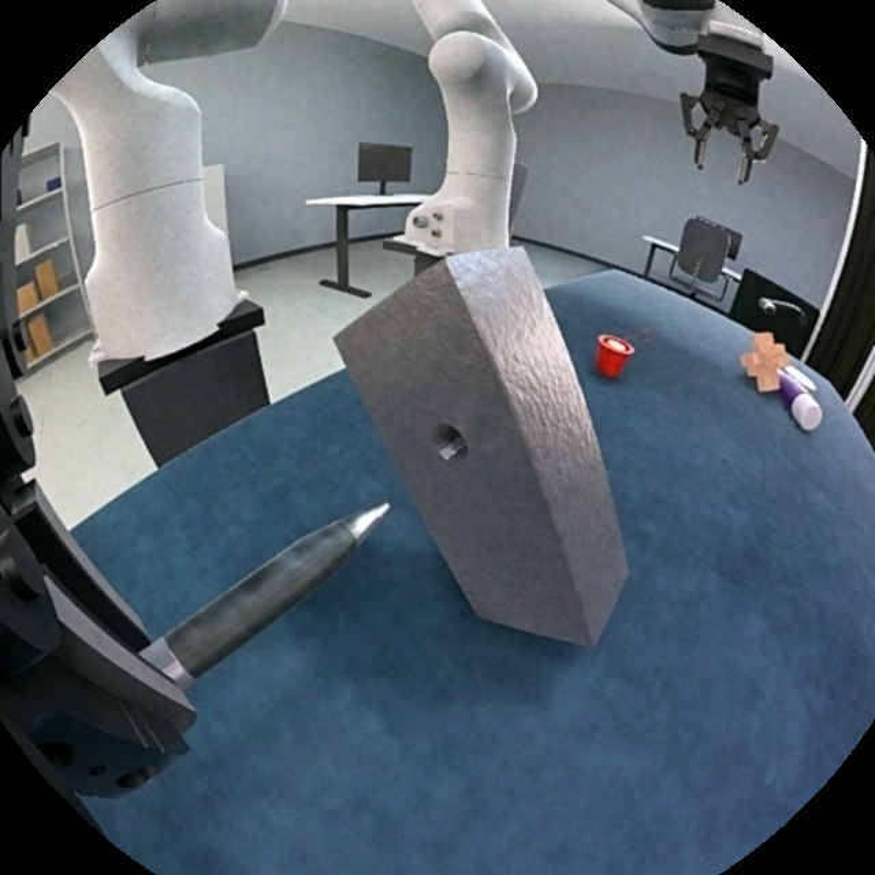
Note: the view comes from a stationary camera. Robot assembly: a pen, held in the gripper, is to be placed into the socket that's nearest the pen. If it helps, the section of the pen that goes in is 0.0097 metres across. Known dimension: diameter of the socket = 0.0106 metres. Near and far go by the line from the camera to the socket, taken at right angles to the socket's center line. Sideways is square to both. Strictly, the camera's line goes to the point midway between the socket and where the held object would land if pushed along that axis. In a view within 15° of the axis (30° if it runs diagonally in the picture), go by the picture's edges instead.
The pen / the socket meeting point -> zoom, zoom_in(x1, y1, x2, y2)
zoom_in(250, 310, 510, 570)
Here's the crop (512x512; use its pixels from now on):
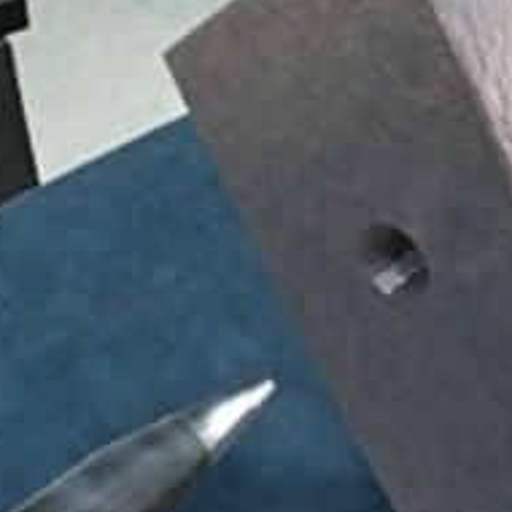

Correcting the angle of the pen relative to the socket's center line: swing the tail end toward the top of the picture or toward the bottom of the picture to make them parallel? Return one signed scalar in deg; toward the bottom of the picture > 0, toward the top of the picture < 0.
+1

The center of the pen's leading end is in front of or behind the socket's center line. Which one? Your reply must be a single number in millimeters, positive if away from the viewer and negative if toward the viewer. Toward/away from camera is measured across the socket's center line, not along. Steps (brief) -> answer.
Leading end at [266, 384], socket at [392, 262]
Gap along the axis ≈ 18.8 mm
Pushed straight in, it lands at [369, 301]
Its miss has a component of 42.5 px away from the viewer
Scale that way ≈ 4.89 px/mm
Offset = 42.5 / 4.89 = 8.7 mm
So: +8.7

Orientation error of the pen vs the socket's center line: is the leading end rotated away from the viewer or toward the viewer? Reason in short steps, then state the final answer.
If it were straight, the pen would be seen about 65° from end-on
It's seen about 58° from end-on
Its tail end leans 65 - 58 = 7° toward the viewer, so its leading end points away from the viewer
So: Away
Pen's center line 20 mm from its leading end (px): [134, 484]
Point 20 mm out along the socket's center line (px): [274, 354]
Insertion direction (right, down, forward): [0.63, -0.47, 0.62]
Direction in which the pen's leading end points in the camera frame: [0.58, -0.40, 0.71]
